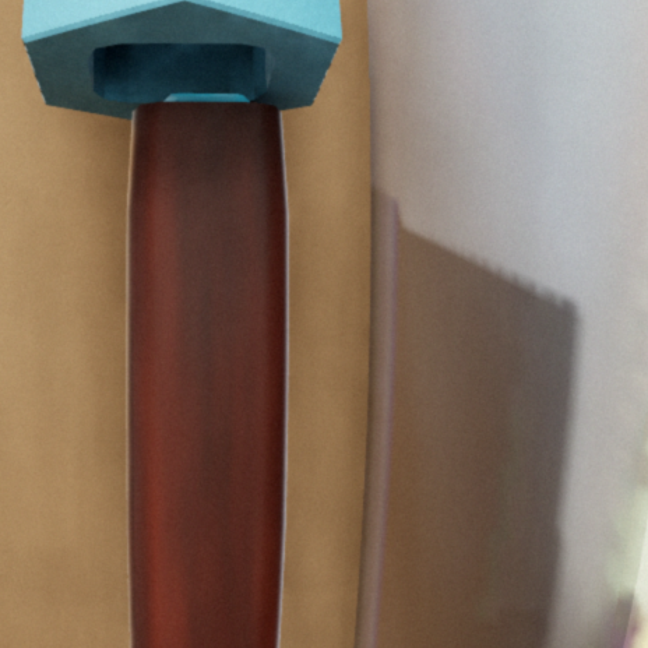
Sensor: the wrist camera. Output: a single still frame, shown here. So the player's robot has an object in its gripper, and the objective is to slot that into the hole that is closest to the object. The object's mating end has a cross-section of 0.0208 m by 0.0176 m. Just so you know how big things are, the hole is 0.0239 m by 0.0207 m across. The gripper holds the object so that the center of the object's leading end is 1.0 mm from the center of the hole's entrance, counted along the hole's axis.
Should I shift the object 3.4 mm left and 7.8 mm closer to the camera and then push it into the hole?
Yes. It's already straight, so go ahead.

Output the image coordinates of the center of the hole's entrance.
[180, 75]

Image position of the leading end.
[206, 103]

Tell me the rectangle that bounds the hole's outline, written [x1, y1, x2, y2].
[87, 43, 275, 102]

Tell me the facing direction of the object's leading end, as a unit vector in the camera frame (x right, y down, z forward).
[0.01, -0.98, 0.18]

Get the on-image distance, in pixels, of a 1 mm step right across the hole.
7.6

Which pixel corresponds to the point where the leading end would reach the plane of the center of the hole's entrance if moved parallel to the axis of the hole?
[206, 96]

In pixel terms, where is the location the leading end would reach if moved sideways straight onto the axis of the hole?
[180, 82]

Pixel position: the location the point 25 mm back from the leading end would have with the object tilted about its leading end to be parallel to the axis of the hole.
[208, 280]
